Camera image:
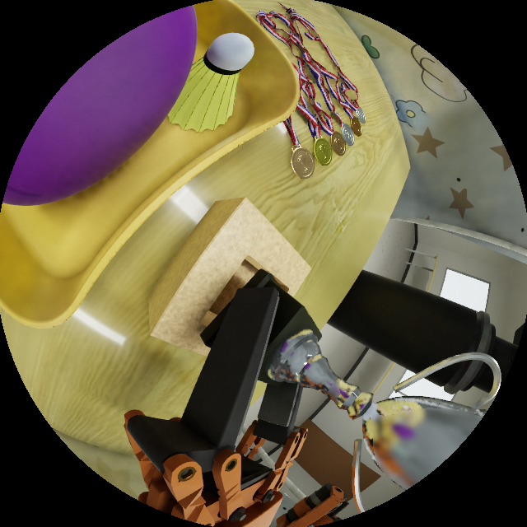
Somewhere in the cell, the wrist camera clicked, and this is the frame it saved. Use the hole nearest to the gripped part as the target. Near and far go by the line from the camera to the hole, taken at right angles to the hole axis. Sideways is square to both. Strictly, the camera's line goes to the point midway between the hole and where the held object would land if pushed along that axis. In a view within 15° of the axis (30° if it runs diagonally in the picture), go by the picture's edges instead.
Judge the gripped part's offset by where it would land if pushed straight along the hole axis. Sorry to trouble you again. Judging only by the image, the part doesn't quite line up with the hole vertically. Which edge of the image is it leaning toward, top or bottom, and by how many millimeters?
Bottom, 6.3 mm

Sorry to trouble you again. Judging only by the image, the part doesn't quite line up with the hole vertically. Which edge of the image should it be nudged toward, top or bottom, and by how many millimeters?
Top, 6.3 mm

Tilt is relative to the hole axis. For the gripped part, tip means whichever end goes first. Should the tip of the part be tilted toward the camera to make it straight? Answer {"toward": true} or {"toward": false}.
{"toward": false}

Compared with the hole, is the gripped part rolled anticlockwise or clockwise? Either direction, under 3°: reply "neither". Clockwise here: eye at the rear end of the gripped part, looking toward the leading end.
clockwise

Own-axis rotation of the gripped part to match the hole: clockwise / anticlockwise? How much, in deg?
10° anticlockwise

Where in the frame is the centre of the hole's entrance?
(249, 305)

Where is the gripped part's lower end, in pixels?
(251, 320)

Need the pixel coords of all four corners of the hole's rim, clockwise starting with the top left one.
(248, 254), (289, 288), (251, 343), (199, 323)

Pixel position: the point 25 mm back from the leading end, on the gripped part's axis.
(277, 343)

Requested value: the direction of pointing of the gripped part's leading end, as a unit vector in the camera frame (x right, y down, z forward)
[-0.60, -0.30, 0.74]

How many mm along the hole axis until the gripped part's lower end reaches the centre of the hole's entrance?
12.6 mm

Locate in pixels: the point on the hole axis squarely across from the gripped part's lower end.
(259, 313)

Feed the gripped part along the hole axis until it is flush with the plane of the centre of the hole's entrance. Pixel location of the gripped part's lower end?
(242, 311)
